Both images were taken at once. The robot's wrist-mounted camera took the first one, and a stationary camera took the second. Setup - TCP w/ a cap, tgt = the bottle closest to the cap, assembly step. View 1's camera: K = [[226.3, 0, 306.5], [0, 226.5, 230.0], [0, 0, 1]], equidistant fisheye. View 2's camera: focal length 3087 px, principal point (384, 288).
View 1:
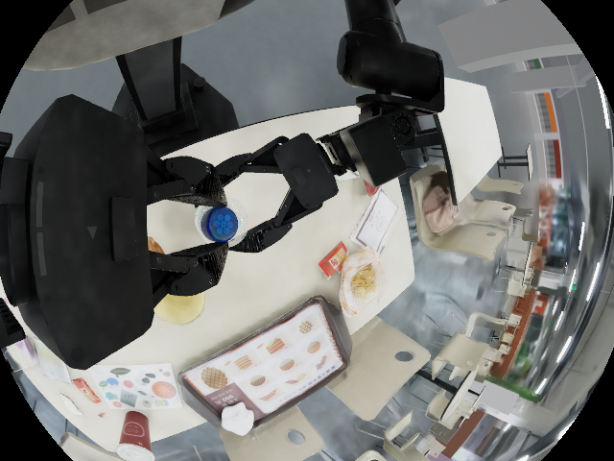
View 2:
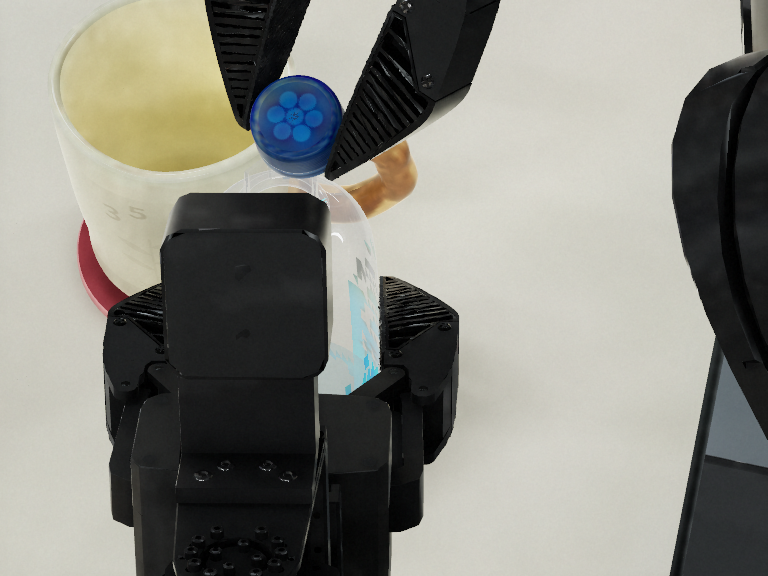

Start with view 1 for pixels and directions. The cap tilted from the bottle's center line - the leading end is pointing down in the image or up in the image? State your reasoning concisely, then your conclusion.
Leading end at (216, 224)
10 mm back along its center line: (220, 224)
If it were straight, that would be at (217, 225)
The difference has a component of 0.6 px up in the image
At about 1.15 px/mm, that's 0.6 / 1.15 = 0.5 mm
Its back end leans asin(0.5 / 10) = 3° that way, so its leading end points down in the image
Final answer: Down
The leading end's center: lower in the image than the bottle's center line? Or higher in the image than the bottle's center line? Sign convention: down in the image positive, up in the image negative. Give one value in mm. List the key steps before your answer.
Leading end at (216, 224), bottle at (228, 223)
Gap along the axis ≈ 13.0 mm
Pushed straight on, it lands at (215, 223)
Its miss has a component of 0.6 px up in the image
Scale that way ≈ 1.03 px/mm
Offset = 0.6 / 1.03 = 0.6 mm
Final answer: -0.6
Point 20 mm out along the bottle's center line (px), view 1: (231, 225)
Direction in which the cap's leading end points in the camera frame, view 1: [-0.71, -0.01, 0.71]
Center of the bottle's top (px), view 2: (279, 184)
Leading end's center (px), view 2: (302, 134)
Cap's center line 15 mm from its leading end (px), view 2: (295, 118)
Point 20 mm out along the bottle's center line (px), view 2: (277, 148)
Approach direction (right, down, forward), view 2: [0.02, 0.55, 0.83]
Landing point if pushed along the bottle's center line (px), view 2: (304, 158)
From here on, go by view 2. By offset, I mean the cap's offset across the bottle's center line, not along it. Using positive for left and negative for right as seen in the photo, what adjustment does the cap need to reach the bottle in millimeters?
+8.7 mm
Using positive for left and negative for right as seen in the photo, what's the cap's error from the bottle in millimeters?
-8.7 mm
